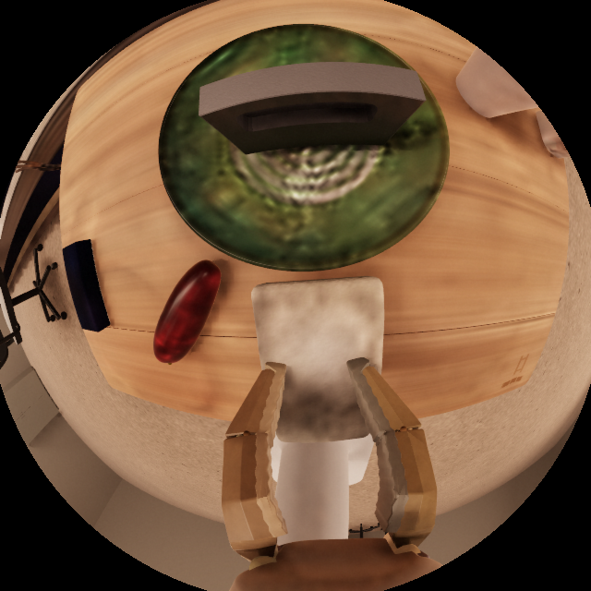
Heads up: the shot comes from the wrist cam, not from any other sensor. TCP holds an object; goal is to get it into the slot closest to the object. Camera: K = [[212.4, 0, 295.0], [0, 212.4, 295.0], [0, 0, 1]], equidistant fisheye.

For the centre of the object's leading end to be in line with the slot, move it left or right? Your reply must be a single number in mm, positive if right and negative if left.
2.9

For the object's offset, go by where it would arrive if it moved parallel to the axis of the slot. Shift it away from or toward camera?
Toward

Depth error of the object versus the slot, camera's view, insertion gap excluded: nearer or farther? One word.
farther

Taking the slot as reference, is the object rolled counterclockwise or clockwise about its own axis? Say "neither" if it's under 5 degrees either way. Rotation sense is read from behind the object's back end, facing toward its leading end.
neither

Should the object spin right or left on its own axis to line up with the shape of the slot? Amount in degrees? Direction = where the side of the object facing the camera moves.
Left, 2 degrees

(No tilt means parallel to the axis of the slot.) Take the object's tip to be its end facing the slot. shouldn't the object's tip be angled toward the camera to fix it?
yes

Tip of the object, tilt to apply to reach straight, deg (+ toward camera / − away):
12°
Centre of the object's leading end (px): x=317, y=279
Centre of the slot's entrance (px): x=307, y=114
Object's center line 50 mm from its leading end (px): x=321, y=364
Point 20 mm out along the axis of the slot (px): x=311, y=145
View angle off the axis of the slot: 60 degrees
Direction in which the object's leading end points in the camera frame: [-0.07, -0.99, -0.12]
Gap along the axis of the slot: 91.8 mm
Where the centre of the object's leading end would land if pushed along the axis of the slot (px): x=302, y=116
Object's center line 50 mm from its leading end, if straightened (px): x=320, y=355
